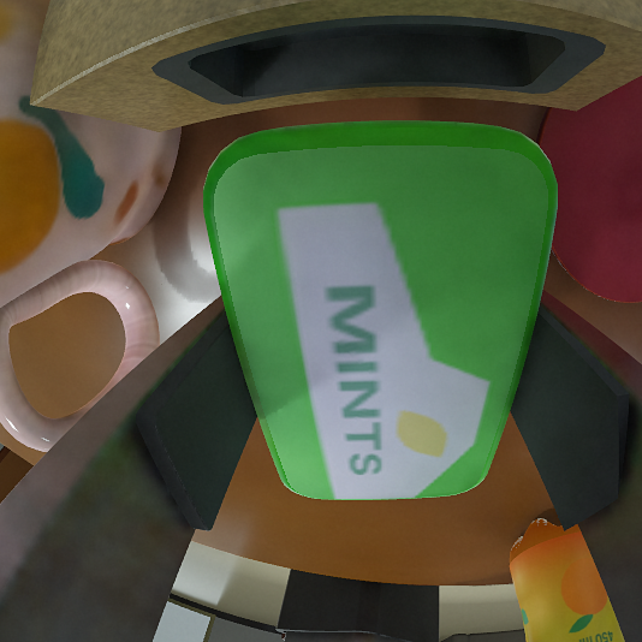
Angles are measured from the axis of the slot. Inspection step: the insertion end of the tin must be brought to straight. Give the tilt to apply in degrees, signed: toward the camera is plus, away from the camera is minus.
-16°
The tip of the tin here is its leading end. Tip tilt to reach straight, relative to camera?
16° away from the camera.
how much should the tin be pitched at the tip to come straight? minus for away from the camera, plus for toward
-16°
